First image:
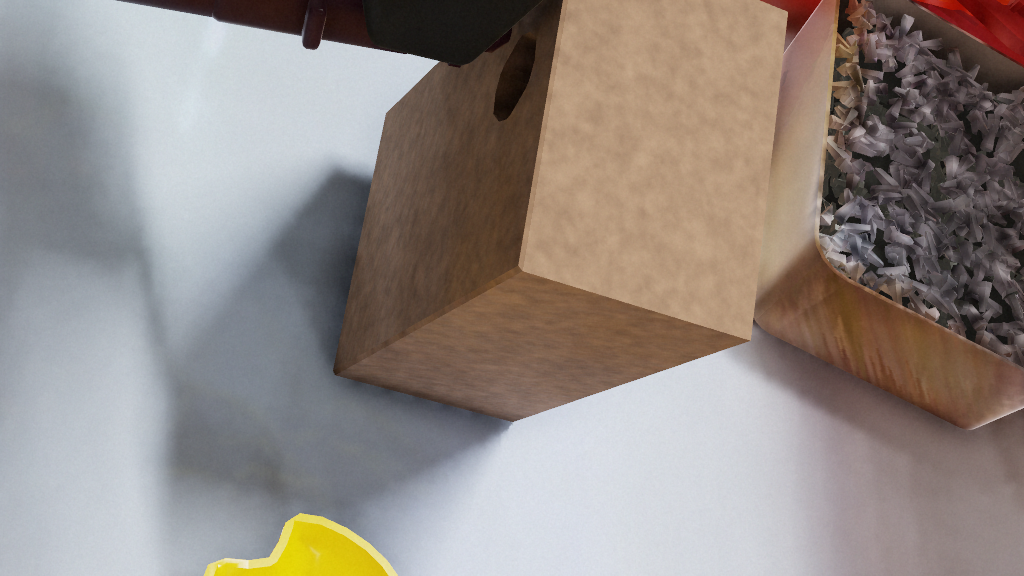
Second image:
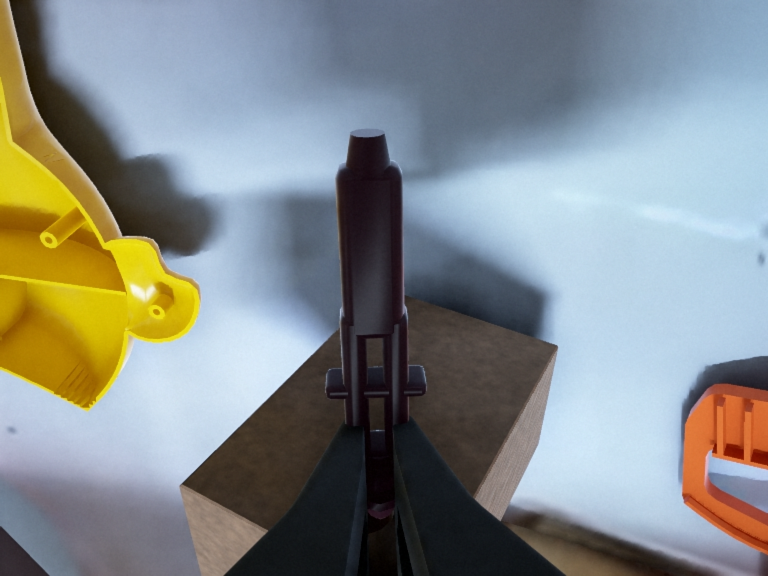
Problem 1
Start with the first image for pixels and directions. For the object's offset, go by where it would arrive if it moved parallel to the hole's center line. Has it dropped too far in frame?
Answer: No
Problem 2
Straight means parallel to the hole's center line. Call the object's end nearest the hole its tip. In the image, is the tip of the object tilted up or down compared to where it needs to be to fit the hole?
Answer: up
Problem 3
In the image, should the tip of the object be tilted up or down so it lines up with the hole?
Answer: down
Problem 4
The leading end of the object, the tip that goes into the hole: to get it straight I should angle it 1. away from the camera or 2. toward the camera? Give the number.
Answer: 1
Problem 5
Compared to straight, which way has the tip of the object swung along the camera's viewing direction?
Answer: Toward the camera
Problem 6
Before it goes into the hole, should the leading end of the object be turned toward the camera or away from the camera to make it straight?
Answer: away
